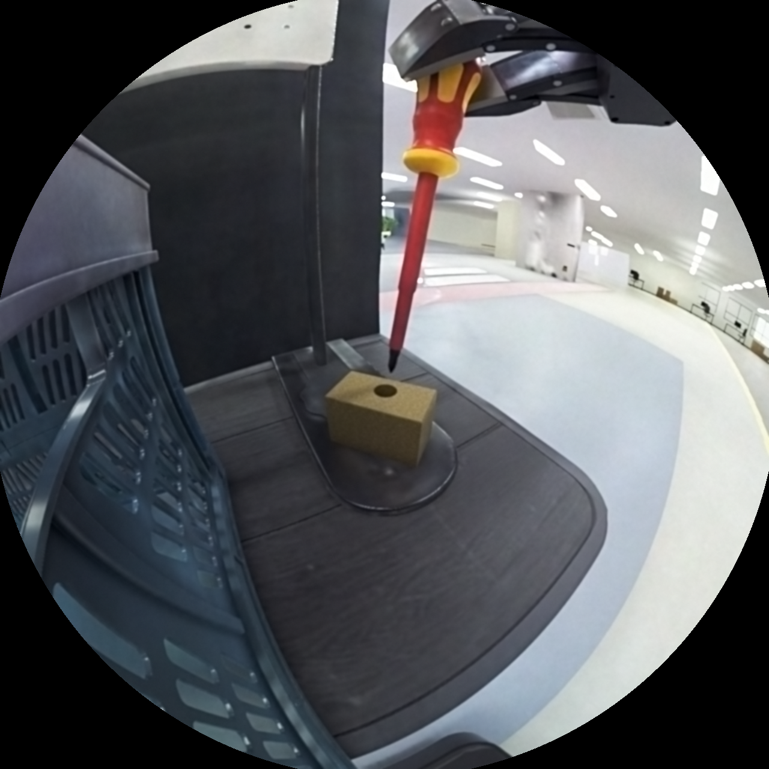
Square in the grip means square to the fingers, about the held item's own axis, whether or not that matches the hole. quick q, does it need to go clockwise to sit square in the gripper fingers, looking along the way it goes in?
yes

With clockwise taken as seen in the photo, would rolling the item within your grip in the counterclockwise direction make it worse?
Yes

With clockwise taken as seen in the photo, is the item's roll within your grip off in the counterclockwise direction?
Yes

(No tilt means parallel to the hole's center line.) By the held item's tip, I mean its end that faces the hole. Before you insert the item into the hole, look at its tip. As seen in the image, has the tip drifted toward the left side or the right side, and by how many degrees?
The left side, 9 degrees

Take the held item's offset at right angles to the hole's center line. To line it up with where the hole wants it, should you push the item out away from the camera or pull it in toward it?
Pull in

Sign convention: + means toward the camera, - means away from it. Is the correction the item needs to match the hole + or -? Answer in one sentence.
The correction is +.

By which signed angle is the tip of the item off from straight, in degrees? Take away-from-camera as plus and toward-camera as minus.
-2°

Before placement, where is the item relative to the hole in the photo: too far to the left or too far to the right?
It's too far to the right.
